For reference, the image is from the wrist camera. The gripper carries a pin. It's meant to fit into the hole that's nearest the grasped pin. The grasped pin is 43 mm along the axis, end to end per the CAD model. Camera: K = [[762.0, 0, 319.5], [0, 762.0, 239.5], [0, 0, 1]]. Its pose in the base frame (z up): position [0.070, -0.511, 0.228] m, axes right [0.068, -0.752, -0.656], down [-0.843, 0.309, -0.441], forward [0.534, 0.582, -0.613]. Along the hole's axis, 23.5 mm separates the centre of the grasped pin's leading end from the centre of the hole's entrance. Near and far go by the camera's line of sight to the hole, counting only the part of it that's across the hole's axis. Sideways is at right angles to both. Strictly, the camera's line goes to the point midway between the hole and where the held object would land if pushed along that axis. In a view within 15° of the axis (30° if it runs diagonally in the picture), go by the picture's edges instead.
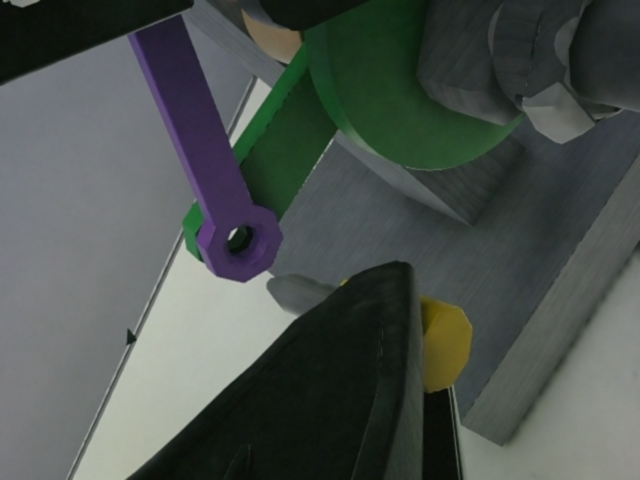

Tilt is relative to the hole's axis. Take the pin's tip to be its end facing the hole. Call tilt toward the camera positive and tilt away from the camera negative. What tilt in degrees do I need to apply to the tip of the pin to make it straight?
-4°
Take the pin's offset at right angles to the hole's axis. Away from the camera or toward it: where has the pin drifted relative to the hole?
Toward it
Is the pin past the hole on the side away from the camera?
No
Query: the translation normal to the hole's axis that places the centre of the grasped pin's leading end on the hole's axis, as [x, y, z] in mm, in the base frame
[2.3, -1.9, -5.7]
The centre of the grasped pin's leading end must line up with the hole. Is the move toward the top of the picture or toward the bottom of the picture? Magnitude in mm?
up, 3 mm
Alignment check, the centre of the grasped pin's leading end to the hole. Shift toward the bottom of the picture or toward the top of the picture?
up
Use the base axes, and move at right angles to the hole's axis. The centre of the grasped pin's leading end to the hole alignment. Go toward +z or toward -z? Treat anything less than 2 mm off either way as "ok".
-z
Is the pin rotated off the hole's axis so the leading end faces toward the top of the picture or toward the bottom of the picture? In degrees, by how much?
down, 11°
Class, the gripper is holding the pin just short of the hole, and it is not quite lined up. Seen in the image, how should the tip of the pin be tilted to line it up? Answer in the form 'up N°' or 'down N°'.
up 11°
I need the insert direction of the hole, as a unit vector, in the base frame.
[0.66, 0.75, 0.01]
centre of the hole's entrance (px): x=245, y=244
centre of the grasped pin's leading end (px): x=271, y=284
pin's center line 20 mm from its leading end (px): x=342, y=311
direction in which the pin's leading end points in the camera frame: [-0.67, -0.20, 0.72]
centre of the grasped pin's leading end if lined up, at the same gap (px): x=299, y=283
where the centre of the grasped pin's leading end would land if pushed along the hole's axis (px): x=219, y=244
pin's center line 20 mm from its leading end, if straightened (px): x=326, y=327
